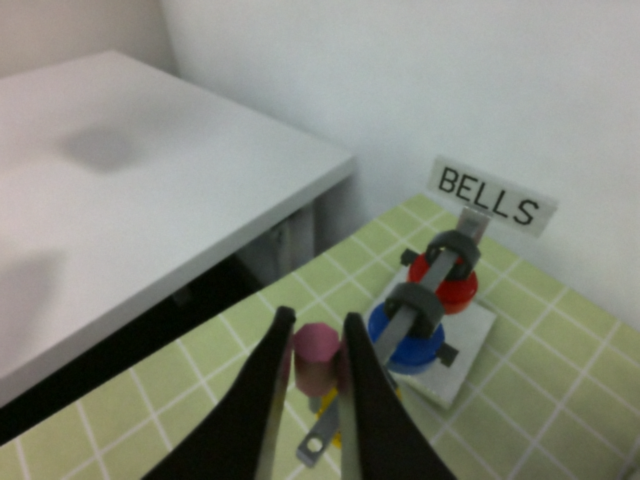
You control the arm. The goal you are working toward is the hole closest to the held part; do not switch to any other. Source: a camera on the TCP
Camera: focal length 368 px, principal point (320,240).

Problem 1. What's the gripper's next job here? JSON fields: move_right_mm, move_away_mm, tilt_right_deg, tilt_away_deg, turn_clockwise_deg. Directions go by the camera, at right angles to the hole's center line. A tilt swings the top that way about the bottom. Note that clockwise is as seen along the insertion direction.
{"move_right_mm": 0.3, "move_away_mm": -8.9, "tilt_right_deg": 0, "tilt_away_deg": -7, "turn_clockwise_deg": 0}
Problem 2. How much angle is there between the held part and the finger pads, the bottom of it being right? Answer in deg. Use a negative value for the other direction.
2.7
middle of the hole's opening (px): (314,442)
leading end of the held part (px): (314,411)
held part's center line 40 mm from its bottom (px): (316,355)
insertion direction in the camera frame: [-0.02, 0.69, 0.73]
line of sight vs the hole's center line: 14.6°
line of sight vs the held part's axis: 25.7°
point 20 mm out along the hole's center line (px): (315,426)
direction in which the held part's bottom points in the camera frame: [-0.02, 0.77, 0.63]
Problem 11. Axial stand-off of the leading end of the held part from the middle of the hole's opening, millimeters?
Can't tell exactly when looking along the axis: probably 0 to 17 mm. A side view would settle it.
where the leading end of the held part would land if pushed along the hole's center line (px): (314,419)
